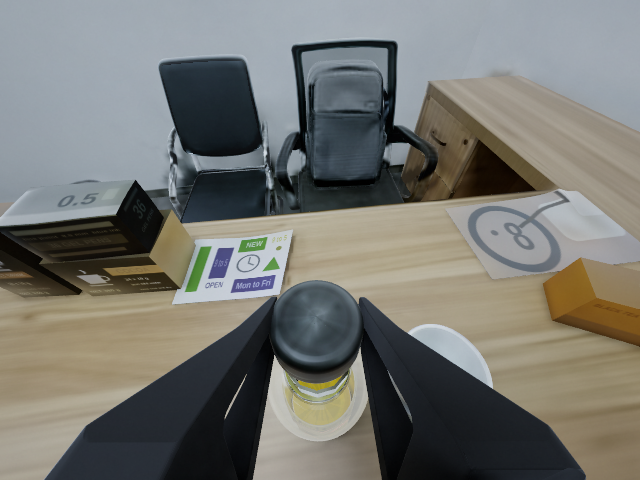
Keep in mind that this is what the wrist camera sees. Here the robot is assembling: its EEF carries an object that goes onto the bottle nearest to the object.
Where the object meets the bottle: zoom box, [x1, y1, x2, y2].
[260, 270, 430, 440]
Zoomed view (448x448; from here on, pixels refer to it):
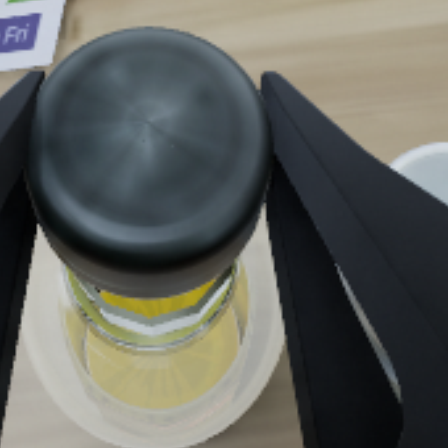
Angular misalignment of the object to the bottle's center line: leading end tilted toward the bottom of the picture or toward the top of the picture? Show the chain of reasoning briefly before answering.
Leading end at x=148, y=169
10 mm back along its center line: x=148, y=144
If it were straight, that would be at x=147, y=150
The difference has a component of 5.5 px toward the top of the picture
At about 5.91 px/mm, that's 5.5 / 5.91 = 0.9 mm
Its top leans asin(0.9 / 10) = 5° that way, so its leading end points toward the bottom of the picture
So: down
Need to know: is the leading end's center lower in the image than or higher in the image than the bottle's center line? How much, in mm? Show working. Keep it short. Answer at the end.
Leading end at x=148, y=169, bottle at x=152, y=221
Gap along the axis ≈ 19.8 mm
Pushed straight on, it lands at x=151, y=201
Its miss has a component of 19.9 px toward the top of the picture
Scale that way ≈ 5.23 px/mm
Offset = 19.9 / 5.23 = 3.8 mm
So: higher, 3.8 mm
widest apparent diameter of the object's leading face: 233 px
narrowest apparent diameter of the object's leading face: 230 px
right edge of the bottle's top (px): x=240, y=220
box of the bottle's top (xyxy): [64, 134, 241, 325]
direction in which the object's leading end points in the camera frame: [0.00, 0.71, 0.71]
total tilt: 5°
